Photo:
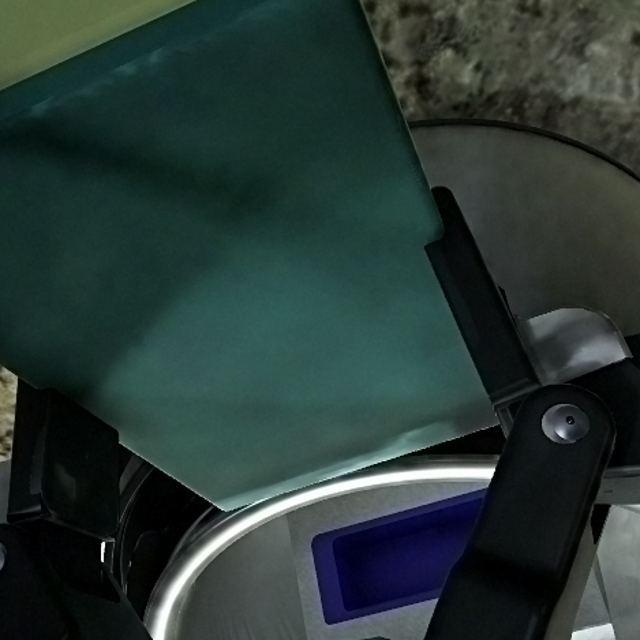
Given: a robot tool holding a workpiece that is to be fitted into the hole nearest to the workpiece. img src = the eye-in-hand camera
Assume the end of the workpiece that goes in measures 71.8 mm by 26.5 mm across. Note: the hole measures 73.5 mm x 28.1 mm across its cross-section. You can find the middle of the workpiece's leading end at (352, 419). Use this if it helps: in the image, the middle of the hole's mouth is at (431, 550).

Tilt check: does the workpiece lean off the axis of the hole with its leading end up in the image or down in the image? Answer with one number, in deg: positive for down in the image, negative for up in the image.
0
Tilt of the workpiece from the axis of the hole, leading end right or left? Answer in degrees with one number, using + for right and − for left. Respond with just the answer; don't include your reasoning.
-1
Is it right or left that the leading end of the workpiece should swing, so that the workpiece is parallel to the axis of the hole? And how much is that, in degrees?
Right, 1 degree
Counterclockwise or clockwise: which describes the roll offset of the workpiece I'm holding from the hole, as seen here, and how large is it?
Counterclockwise, 2°.
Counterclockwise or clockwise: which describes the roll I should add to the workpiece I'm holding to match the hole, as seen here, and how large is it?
Clockwise, 2°.
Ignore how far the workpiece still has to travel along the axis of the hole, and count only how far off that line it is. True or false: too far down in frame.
False
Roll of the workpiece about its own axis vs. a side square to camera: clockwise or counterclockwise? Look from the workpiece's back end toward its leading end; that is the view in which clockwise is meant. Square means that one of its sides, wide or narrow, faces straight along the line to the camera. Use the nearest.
Clockwise
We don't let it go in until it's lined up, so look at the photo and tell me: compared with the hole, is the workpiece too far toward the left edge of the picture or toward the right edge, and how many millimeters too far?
Toward the right edge, 10.2 mm
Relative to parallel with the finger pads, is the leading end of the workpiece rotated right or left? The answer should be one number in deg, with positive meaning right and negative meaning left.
-1
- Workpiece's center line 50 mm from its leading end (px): (278, 326)
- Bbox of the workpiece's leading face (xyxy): [208, 323, 516, 514]
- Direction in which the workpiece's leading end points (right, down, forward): [0.34, 0.42, 0.84]
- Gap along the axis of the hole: 132.3 mm
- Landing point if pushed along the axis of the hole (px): (458, 545)
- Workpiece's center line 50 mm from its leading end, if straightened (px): (274, 327)
